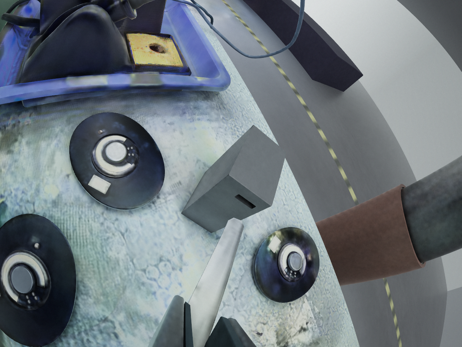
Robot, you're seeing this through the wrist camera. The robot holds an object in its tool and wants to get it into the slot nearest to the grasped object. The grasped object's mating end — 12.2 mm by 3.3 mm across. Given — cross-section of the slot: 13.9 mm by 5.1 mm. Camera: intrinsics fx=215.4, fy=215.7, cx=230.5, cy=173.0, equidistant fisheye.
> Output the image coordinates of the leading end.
[237, 220]

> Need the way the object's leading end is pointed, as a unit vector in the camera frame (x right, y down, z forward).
[0.29, -0.57, 0.77]

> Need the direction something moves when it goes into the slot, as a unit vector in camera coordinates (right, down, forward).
[0.34, -0.70, 0.63]

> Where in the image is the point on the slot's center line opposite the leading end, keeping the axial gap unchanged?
[237, 221]

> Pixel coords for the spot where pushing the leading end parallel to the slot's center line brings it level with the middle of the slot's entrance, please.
[245, 200]

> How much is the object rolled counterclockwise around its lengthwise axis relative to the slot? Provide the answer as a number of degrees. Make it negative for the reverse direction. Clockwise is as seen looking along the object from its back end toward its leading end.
22.9

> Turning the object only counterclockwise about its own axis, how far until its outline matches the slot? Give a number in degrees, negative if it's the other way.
-22.9

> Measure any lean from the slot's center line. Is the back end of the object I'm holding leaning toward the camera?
Yes.

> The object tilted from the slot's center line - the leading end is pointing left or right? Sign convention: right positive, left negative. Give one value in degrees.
-1.0

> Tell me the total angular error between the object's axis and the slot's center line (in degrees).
11.7
